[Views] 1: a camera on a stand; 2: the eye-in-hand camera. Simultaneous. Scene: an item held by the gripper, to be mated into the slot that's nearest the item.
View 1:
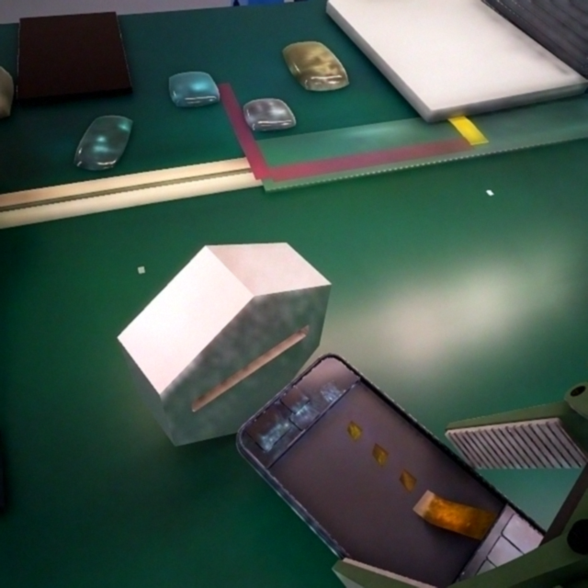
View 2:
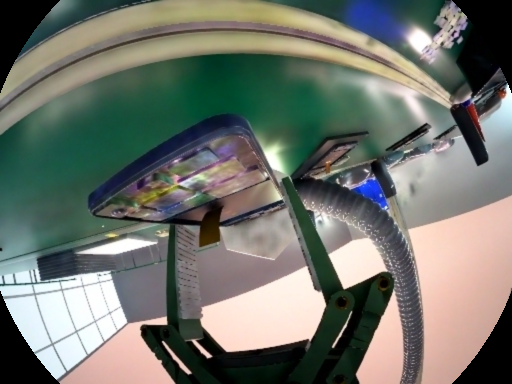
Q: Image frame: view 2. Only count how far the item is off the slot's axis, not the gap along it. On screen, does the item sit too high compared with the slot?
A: No

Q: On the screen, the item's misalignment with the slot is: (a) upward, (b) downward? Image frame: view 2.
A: (b) downward

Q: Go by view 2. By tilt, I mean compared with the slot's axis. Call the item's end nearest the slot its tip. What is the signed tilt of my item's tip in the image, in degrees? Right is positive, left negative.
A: 6°

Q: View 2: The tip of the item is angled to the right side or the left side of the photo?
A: It is angled to the right side.

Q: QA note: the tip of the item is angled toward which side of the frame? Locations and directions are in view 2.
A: Right

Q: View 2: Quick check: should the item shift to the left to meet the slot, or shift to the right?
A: It should shift to the right.

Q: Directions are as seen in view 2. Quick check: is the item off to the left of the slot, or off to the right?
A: It's off to the left.

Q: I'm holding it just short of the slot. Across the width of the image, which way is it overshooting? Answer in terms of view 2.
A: To the left.
